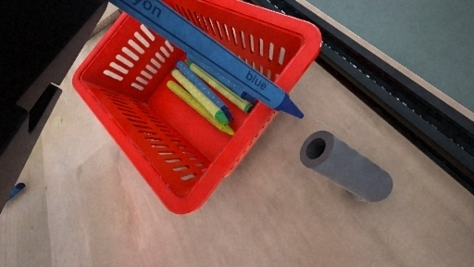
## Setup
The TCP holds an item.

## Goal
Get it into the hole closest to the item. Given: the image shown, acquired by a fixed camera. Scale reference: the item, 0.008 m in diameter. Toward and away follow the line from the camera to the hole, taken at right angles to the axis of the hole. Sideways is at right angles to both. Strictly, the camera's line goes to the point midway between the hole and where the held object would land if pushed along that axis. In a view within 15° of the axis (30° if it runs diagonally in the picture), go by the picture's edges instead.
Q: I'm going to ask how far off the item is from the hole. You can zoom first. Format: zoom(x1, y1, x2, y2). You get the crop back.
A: zoom(240, 50, 350, 160)
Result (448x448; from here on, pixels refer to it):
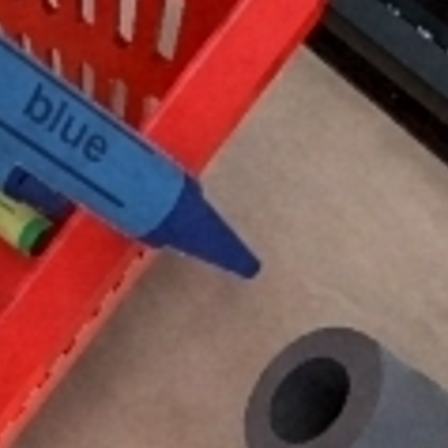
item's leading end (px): x=255, y=271
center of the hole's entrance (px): x=307, y=399
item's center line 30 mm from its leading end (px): x=13, y=104
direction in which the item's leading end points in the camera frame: [0.81, 0.44, 0.39]
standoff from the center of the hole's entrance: 10 mm
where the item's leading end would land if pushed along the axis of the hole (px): x=324, y=318
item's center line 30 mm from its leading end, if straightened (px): x=8, y=102
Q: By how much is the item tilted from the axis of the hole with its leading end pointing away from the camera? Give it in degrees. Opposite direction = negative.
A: +3
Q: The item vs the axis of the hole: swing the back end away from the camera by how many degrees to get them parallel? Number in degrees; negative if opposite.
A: +3
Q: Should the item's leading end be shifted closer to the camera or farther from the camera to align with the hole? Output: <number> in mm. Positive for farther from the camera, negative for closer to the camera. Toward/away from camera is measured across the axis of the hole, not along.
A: -5
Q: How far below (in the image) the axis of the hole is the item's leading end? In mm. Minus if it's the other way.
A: -8
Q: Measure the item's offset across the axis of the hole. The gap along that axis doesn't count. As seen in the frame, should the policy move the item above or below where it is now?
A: Below
